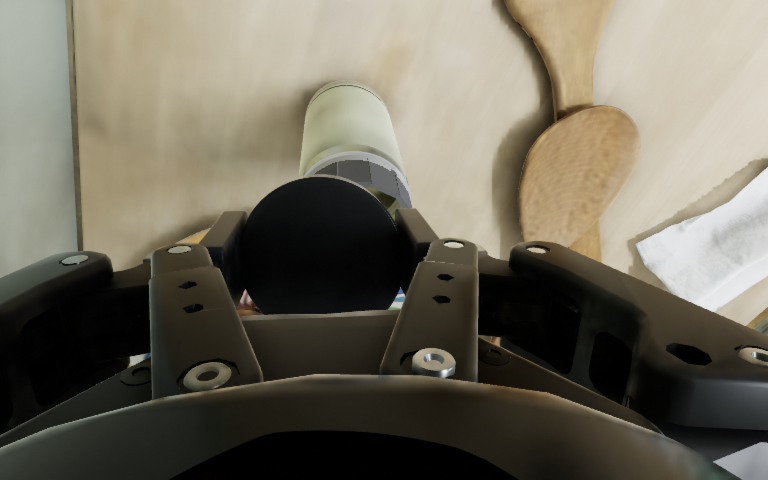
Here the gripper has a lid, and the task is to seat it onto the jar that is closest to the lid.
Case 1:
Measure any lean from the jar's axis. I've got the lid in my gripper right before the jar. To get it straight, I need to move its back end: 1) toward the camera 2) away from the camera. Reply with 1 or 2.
2

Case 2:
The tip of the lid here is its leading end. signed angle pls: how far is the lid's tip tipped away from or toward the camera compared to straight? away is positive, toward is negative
+27°

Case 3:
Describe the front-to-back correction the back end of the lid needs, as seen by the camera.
Leaning away from the camera

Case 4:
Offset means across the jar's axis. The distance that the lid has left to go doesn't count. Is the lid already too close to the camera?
Yes

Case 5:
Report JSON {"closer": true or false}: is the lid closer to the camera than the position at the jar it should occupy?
{"closer": true}

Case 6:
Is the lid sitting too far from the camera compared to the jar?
No

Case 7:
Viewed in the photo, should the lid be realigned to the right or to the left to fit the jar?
Right
